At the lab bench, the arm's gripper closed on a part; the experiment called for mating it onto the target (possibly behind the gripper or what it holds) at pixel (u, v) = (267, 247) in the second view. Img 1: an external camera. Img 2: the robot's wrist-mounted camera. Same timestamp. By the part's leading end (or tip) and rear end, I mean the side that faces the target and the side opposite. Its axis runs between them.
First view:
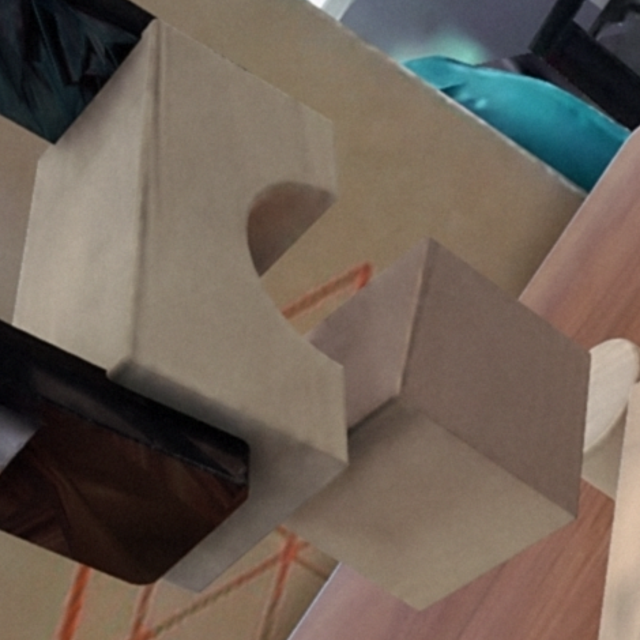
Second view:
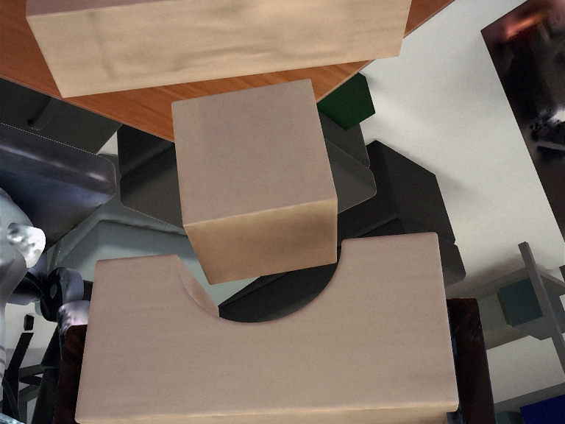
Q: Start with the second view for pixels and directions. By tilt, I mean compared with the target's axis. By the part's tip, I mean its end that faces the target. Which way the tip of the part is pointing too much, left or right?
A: It points too much to the right.
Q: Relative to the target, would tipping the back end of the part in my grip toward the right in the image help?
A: Yes
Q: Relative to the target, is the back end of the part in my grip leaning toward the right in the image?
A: No
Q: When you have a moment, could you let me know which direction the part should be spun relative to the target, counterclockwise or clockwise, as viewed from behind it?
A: Clockwise
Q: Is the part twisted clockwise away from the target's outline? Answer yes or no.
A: No
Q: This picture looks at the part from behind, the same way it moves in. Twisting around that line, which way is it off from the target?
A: Counterclockwise.
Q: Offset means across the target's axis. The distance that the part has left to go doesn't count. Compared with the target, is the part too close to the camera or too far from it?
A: Too close
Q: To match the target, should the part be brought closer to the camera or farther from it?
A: Farther
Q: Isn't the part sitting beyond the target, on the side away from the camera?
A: No
